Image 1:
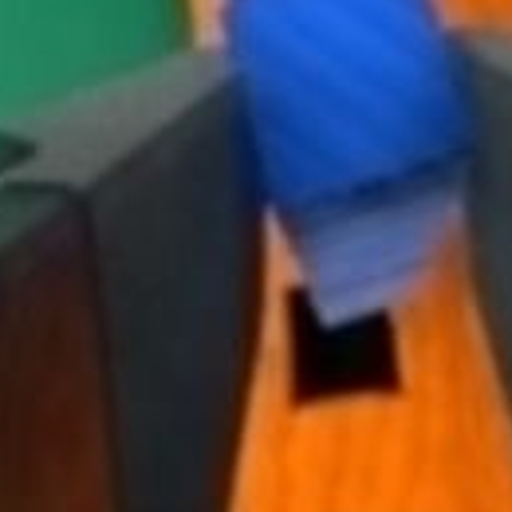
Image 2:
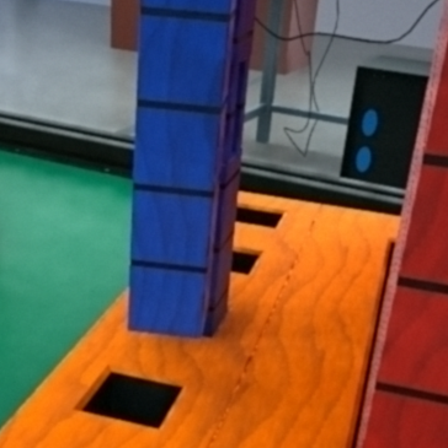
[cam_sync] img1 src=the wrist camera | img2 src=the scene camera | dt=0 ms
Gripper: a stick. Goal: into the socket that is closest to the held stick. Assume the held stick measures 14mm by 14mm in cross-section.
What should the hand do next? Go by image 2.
Twist the stick 10.3° clockwise, as seen from its rear end. Move the stick 6.2 mm to the left and 8.2 mm toward the viewer. Then guide it straight in.
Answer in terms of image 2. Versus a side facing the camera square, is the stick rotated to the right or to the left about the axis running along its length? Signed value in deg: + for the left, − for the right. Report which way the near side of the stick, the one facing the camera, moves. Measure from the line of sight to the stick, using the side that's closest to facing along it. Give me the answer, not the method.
6.0
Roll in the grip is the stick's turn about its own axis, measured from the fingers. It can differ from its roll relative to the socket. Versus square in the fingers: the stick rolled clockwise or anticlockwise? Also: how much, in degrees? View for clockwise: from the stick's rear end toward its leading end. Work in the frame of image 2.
Anticlockwise, 13.3°
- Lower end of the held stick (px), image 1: (357, 259)
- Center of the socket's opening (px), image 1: (342, 337)
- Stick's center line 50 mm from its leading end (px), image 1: (355, 221)
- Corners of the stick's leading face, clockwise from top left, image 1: (295, 225), (389, 194), (420, 294), (324, 327)
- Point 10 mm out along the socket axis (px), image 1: (341, 337)
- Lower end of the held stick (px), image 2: (168, 319)
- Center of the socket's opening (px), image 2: (133, 394)
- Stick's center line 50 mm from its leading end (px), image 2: (187, 49)
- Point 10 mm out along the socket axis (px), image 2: (135, 350)
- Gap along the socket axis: 12.5 mm
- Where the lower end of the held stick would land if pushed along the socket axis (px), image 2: (165, 373)
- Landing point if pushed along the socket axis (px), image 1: (357, 263)
